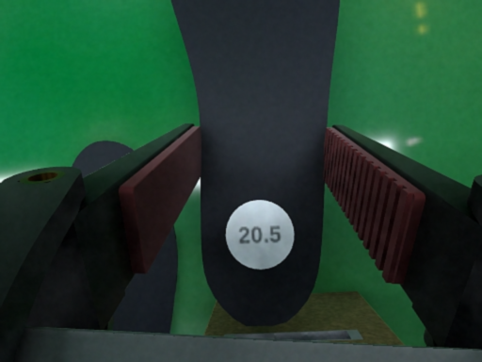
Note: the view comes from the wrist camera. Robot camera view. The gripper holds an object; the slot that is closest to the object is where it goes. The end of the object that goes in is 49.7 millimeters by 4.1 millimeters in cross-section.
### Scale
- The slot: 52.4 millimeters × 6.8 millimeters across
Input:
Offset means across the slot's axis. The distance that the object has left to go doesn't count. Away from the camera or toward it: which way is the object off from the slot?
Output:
toward
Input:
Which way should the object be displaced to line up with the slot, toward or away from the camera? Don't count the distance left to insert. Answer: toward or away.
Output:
away
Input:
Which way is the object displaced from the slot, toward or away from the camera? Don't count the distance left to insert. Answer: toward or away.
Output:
toward
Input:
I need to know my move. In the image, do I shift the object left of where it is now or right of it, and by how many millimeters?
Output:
Right of it, 11 mm
